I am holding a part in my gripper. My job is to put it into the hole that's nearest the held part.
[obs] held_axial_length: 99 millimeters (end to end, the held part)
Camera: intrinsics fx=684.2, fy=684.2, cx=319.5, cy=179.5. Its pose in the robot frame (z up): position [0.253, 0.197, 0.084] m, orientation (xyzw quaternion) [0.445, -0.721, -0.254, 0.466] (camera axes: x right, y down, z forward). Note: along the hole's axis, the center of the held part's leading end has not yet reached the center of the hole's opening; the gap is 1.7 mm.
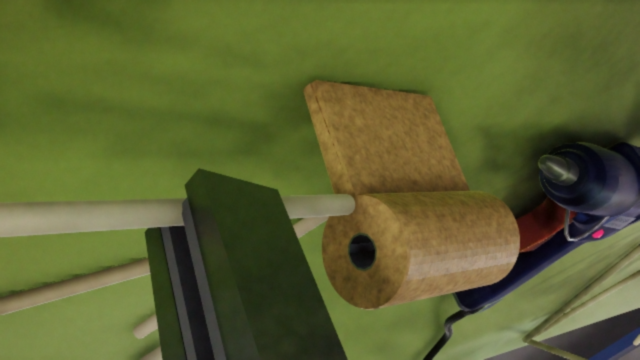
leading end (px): (348, 204)
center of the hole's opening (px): (362, 251)
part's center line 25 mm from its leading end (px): (264, 208)
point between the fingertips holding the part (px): (212, 215)
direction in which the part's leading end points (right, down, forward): [0.62, 0.00, 0.78]
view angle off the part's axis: 36 deg
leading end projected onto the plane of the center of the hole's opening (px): (354, 204)

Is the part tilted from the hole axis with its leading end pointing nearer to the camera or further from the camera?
further

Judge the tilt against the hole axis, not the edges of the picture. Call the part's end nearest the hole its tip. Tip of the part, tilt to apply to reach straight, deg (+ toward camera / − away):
6°

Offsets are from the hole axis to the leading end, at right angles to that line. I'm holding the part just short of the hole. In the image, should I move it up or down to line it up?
down

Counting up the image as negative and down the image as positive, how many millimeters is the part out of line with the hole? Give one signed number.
-9.8 mm

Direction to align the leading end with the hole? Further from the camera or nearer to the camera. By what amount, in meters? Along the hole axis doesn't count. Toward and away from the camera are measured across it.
0.0011 m nearer

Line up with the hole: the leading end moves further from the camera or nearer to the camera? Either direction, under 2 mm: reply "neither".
neither

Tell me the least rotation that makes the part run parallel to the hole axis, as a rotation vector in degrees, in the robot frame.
[-2, 3, 5]

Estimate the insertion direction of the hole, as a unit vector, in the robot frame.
[-0.75, -0.66, 0.00]

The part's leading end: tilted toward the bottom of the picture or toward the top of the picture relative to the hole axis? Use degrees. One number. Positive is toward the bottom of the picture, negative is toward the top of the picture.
0

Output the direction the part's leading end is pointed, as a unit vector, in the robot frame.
[-0.81, -0.58, -0.06]

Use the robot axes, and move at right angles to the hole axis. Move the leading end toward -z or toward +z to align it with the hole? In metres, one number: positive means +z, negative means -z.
0.0089
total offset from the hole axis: 0.0099 m
